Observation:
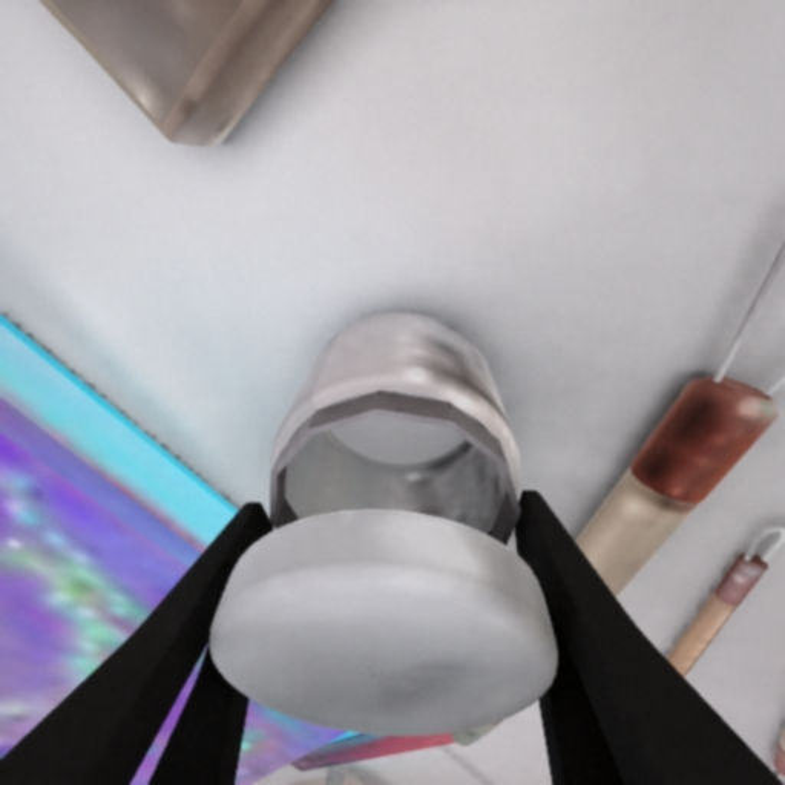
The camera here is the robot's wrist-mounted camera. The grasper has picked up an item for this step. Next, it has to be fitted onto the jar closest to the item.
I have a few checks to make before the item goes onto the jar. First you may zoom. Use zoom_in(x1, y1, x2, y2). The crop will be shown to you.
zoom_in(130, 295, 620, 785)
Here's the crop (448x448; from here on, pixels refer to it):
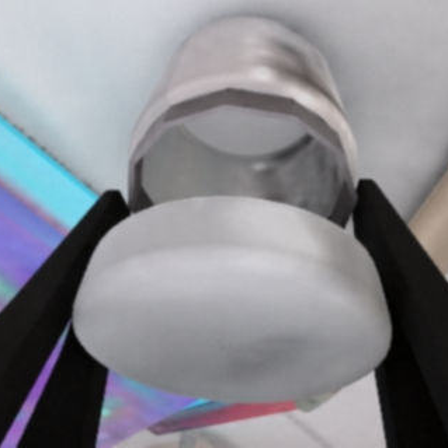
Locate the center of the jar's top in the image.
x=239, y=202
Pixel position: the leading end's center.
x=233, y=291
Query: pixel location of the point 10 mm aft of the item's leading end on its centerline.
x=229, y=343
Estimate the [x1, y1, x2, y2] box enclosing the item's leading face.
[91, 196, 379, 353]
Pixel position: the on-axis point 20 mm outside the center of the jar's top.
x=234, y=283
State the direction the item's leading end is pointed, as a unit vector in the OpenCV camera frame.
[0.04, -0.55, 0.83]
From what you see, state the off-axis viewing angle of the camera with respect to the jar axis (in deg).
46.6
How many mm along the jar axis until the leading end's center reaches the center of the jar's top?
14.9 mm
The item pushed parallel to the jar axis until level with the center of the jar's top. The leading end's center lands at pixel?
x=237, y=233
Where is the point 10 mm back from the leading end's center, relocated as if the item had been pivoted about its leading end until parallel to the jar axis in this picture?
x=229, y=341
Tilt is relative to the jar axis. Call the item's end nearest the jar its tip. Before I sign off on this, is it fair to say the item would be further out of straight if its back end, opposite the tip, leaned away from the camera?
Yes
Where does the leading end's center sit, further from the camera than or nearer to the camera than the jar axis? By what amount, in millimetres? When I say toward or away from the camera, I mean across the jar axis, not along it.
10.8 mm further
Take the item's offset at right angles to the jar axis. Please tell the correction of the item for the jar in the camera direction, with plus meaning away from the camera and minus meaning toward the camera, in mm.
-10.8 mm
